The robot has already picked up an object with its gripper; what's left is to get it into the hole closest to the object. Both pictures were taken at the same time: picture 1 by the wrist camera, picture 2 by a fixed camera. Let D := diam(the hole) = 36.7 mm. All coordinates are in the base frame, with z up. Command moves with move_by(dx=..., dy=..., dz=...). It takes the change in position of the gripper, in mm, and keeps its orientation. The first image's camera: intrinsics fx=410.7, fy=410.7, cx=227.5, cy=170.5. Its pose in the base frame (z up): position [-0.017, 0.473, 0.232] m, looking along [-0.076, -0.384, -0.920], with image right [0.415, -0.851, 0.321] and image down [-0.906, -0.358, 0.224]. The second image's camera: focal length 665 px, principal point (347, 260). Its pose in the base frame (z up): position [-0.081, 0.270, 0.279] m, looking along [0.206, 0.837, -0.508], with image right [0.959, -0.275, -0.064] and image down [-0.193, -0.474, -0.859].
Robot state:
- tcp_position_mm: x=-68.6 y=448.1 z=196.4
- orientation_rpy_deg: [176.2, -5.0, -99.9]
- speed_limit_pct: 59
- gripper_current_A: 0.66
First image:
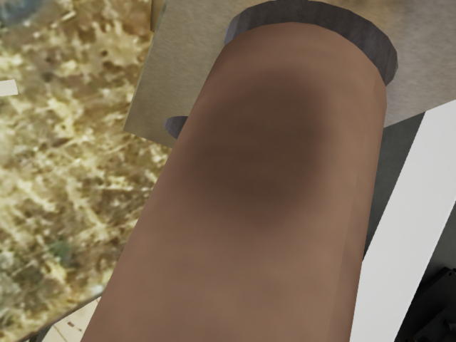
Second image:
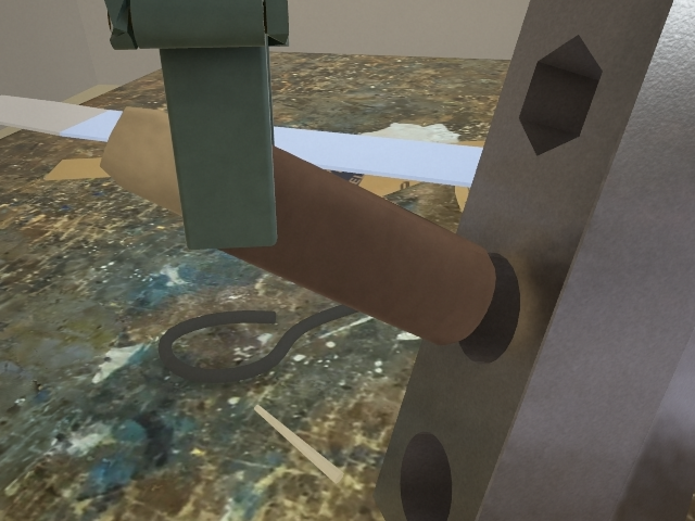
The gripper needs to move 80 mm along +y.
move_by(dx=0.0, dy=80.0, dz=0.0)
